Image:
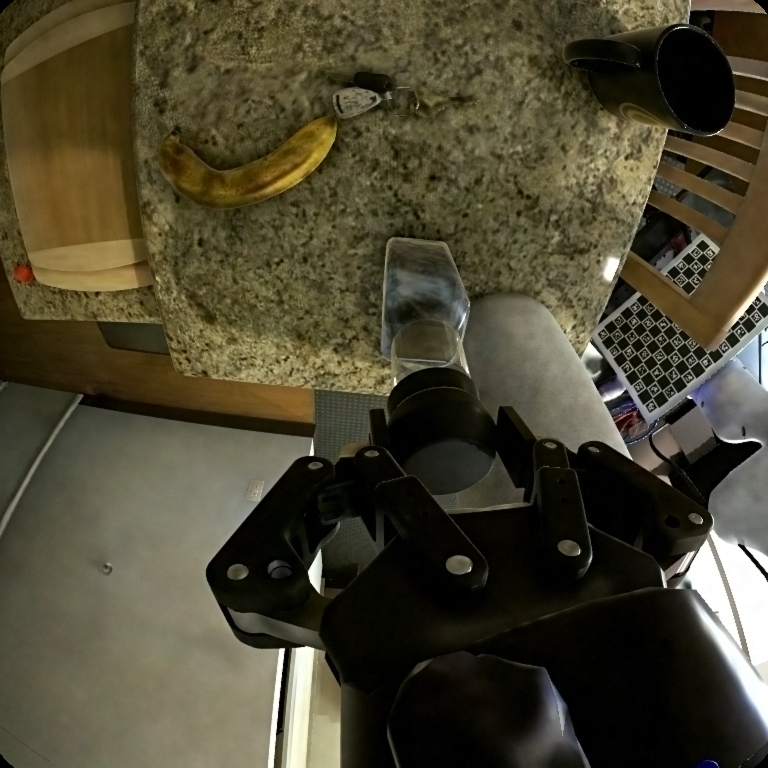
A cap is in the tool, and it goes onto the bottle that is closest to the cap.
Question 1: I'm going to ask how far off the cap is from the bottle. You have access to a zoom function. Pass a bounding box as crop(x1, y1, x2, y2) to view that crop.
crop(350, 320, 530, 500)
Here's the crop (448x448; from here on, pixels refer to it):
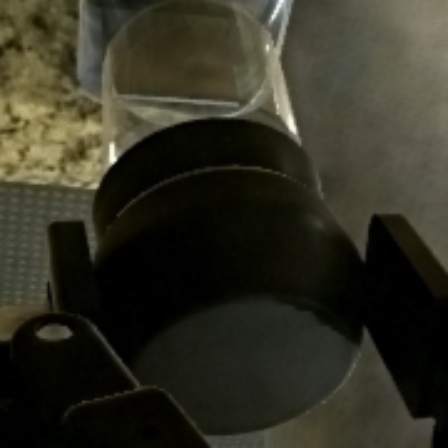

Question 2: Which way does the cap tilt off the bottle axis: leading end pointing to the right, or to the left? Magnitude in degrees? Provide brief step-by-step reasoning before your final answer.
Leading end at (207, 209)
30 mm back along its center line: (230, 319)
If it were straight, that would be at (220, 323)
The difference has a component of 10.3 px to the right
At about 5.45 px/mm, that's 10.3 / 5.45 = 1.9 mm
Its back end leans asin(1.9 / 30) = 4° that way, so its leading end points to the left
=> 4 deg left

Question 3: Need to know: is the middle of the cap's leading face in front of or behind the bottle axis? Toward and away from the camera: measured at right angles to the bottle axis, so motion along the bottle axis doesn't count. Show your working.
Leading end at (207, 209), bottle at (204, 180)
Gap along the axis ≈ 11.1 mm
Pushed straight on, it lands at (203, 172)
Its miss has a component of 7.3 px toward the viewer
Scale that way ≈ 3.41 px/mm
Offset = 7.3 / 3.41 = 2.1 mm
=> in front

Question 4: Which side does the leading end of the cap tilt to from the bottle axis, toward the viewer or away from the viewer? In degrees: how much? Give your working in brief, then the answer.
Leading end at (207, 209)
30 mm back along its center line: (230, 319)
If it were straight, that would be at (220, 323)
The difference has a component of 2.2 px toward the viewer
At about 3.36 px/mm, that's 2.2 / 3.36 = 0.7 mm
Its back end leans asin(0.7 / 30) = 1° that way, so its leading end points away from the viewer
=> 1 deg away
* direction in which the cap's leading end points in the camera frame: [-0.04, -0.63, 0.77]
